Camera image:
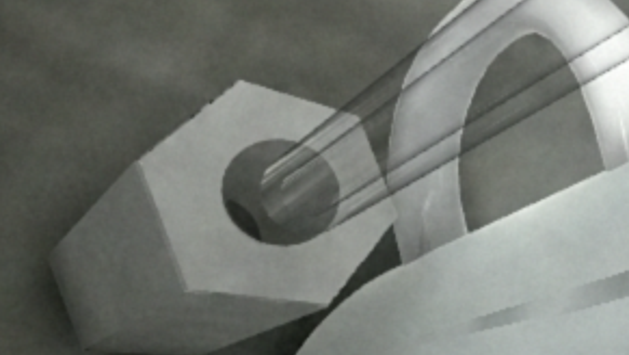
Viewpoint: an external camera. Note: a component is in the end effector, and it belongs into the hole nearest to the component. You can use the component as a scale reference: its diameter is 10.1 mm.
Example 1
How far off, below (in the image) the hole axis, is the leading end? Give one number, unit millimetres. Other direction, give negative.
0.1

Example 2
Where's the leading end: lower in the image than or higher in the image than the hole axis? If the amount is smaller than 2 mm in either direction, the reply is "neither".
neither

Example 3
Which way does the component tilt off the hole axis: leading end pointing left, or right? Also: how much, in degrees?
right, 1 degree

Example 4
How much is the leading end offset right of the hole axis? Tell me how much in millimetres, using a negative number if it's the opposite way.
1.9

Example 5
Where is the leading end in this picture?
[308, 192]

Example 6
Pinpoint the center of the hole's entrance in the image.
[284, 191]

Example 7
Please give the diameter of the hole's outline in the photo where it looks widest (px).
119 px

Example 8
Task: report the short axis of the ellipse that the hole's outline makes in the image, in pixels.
106 px

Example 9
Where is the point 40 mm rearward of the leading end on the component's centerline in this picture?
[513, 53]

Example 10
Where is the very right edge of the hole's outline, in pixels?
[338, 207]

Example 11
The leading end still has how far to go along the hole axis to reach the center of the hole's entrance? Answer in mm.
2.0 mm

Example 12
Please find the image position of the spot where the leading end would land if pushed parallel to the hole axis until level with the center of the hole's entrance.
[300, 197]

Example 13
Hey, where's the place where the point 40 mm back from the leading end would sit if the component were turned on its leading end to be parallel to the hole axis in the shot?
[517, 59]
